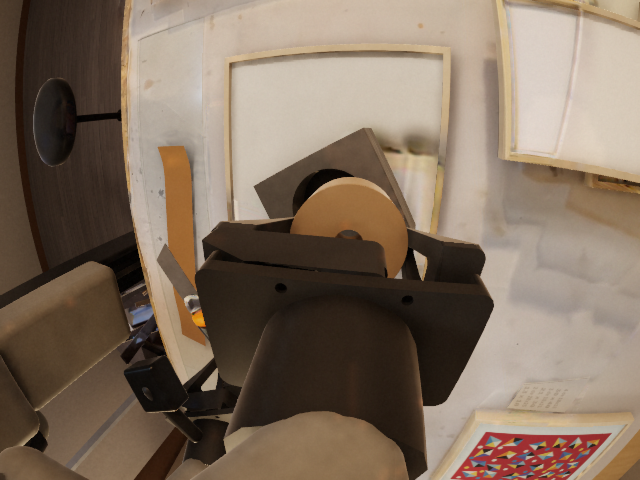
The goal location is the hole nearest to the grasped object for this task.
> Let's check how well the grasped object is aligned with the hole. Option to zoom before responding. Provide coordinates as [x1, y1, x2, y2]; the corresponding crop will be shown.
[250, 80, 490, 320]
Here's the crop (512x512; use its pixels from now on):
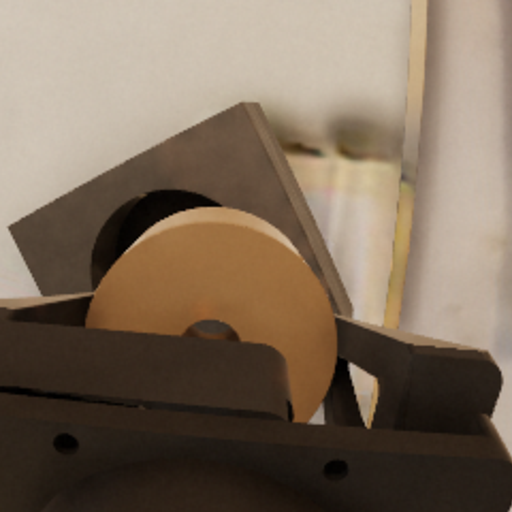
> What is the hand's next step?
Swing the grasped object's tail end 12° left and 4° down in the image, pivoting on its leading end. Shift the grasped object 22.3 mm left and 0.8 mm up in the image. Then slide it straight in.
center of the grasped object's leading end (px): (213, 308)
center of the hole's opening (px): (173, 278)
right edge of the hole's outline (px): (263, 286)
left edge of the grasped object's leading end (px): (111, 304)
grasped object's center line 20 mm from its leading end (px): (212, 324)
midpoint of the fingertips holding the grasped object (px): (212, 323)
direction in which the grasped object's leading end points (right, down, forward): [0.11, -0.28, 0.95]
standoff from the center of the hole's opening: 30.4 mm
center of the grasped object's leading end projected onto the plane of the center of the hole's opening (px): (230, 285)
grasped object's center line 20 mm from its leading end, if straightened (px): (198, 327)
